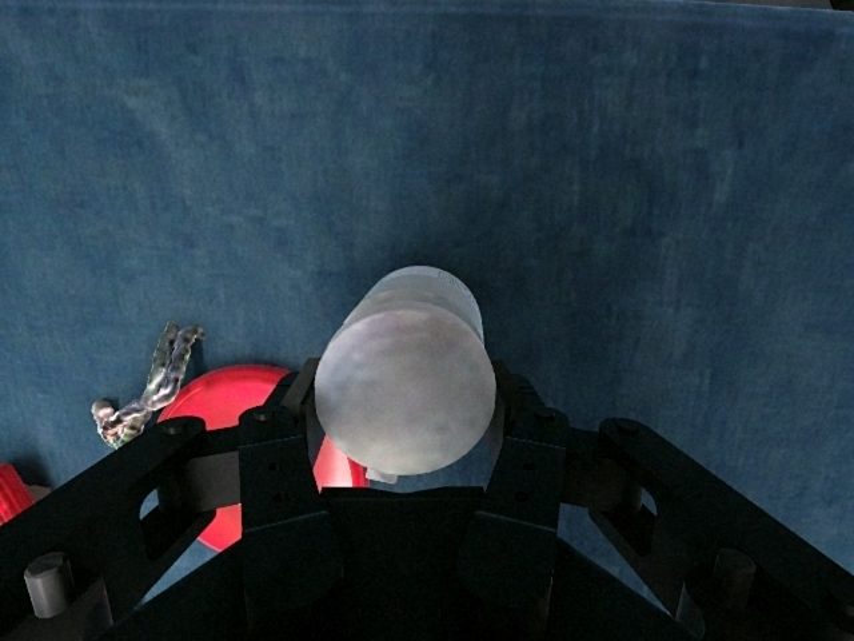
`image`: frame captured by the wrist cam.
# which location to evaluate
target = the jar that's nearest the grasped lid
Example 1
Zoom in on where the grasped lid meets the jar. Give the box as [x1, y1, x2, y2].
[270, 250, 550, 530]
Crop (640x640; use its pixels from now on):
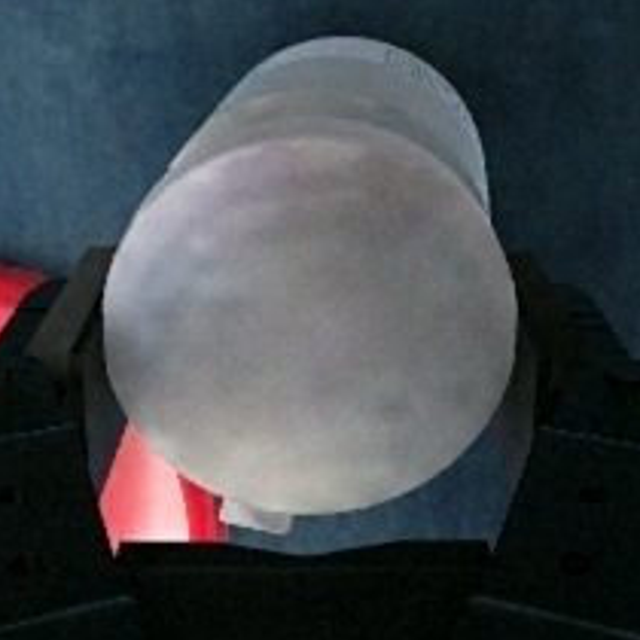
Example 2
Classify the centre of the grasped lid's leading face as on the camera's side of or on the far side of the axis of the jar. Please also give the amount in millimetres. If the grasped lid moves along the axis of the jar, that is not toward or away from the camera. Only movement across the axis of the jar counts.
4 mm to the far side
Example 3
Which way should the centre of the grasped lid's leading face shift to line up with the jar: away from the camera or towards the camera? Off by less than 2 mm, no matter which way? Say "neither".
Towards
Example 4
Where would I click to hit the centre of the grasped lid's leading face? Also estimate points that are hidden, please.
(311,303)
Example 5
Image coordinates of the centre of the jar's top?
(318,258)
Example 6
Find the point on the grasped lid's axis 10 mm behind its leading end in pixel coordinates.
(310,337)
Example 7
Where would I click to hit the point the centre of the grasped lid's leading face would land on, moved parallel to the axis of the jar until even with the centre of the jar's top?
(317,283)
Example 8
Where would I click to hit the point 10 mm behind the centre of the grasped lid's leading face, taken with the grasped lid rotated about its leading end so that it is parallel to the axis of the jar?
(302,336)
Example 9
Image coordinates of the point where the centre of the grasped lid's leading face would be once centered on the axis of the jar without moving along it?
(313,277)
